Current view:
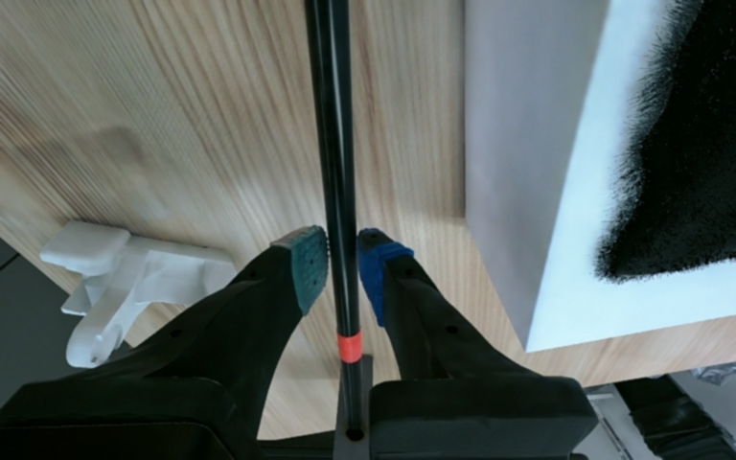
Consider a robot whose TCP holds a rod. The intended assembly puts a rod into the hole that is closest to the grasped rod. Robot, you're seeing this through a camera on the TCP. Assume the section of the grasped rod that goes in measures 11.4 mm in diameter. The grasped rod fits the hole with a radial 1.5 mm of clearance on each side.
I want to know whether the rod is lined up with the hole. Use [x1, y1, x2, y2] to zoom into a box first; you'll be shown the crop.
[300, 360, 400, 460]
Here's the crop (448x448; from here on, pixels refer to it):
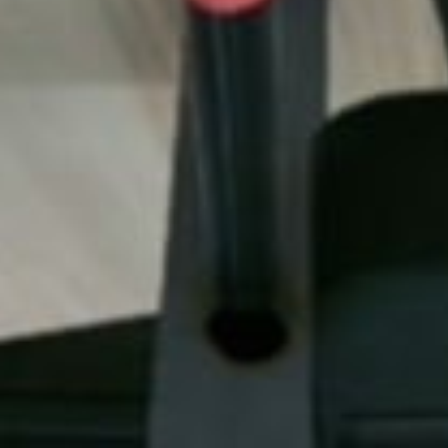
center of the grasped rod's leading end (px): [248, 274]
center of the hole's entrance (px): [249, 309]
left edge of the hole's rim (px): [201, 302]
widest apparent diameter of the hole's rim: 108 px
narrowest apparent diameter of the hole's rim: 96 px
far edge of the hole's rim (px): [255, 256]
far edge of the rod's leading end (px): [253, 234]
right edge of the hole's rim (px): [297, 315]
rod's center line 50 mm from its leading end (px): [236, 96]
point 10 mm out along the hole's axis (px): [253, 281]
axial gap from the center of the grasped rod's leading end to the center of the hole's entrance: 2.4 mm
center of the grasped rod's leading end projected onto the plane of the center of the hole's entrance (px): [247, 280]

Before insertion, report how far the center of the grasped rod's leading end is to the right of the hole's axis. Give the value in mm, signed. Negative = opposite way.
-0.8

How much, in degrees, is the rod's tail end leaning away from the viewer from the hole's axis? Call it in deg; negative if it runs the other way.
+2

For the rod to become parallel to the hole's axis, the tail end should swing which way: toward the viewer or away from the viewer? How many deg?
toward, 2°

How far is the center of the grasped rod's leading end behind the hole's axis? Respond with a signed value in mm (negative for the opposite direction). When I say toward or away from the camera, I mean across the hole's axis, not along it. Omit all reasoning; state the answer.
+3.7

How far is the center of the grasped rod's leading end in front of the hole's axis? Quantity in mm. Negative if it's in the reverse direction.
-3.7

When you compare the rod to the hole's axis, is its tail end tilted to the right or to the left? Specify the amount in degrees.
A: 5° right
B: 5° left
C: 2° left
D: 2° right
B

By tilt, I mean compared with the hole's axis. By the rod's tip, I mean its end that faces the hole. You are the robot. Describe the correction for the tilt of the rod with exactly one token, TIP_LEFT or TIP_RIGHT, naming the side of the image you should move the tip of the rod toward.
TIP_LEFT
